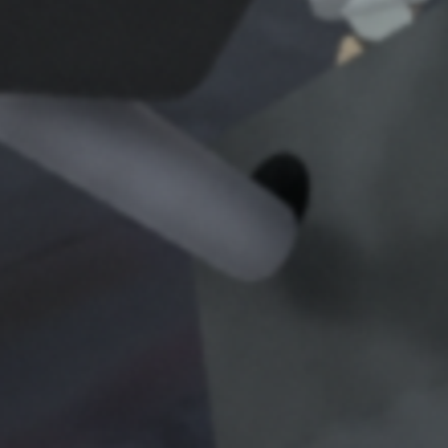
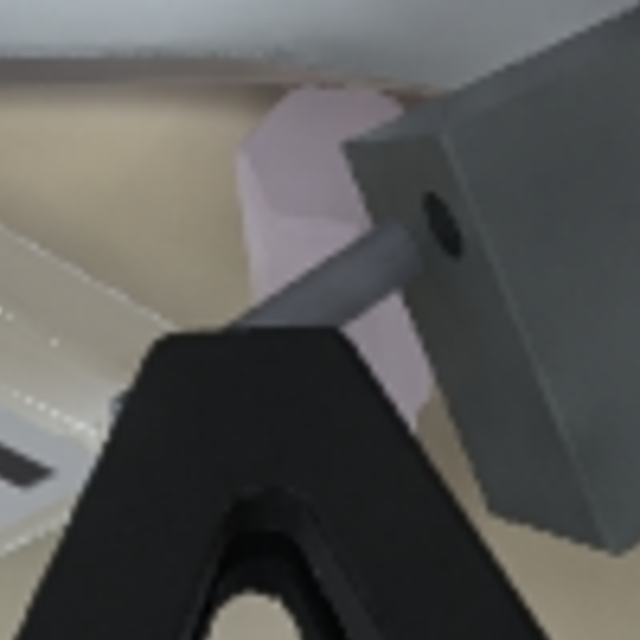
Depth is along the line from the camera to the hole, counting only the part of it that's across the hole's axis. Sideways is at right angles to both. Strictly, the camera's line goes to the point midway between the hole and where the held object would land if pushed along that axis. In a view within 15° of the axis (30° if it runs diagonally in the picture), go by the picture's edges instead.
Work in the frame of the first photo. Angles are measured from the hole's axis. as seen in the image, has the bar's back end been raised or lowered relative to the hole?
it's been raised.
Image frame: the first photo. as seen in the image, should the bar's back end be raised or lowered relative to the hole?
it should be lowered.
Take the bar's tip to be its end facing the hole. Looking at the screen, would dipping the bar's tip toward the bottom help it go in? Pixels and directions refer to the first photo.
No
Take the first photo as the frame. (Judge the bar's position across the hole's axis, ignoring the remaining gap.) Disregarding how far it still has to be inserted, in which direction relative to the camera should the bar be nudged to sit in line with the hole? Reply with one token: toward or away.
away
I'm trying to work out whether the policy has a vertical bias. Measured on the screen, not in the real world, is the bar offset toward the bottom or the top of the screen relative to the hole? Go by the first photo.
Bottom
